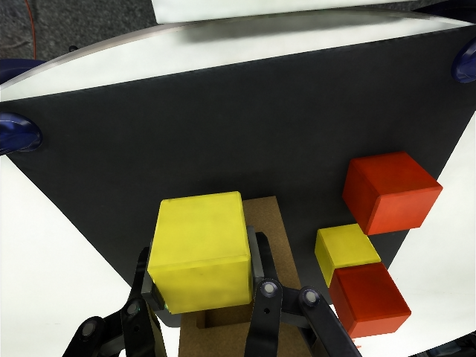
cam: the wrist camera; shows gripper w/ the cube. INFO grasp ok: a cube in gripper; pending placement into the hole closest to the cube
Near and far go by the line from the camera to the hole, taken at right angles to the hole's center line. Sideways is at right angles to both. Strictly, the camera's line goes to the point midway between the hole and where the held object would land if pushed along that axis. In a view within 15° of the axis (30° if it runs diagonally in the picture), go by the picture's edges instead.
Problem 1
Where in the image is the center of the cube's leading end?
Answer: (210,272)
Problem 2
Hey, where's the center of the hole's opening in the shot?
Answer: (233,284)
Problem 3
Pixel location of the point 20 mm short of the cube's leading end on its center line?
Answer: (206,254)
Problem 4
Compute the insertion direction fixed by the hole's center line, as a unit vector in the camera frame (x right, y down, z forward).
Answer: [0.12, 0.74, 0.66]
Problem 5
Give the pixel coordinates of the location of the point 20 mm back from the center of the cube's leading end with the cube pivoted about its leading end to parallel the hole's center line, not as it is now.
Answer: (204,256)
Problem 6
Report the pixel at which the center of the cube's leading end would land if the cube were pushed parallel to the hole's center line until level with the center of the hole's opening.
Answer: (216,287)
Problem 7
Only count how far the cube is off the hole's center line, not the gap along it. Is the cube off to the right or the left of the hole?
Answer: It's off to the left.
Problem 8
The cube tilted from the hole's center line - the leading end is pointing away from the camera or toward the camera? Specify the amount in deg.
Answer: 1 degree toward
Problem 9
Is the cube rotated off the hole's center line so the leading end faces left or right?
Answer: left
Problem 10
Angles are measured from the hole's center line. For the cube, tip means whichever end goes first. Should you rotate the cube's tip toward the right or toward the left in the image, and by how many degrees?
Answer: Toward the right, 4°
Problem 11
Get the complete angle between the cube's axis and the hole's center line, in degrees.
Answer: 4
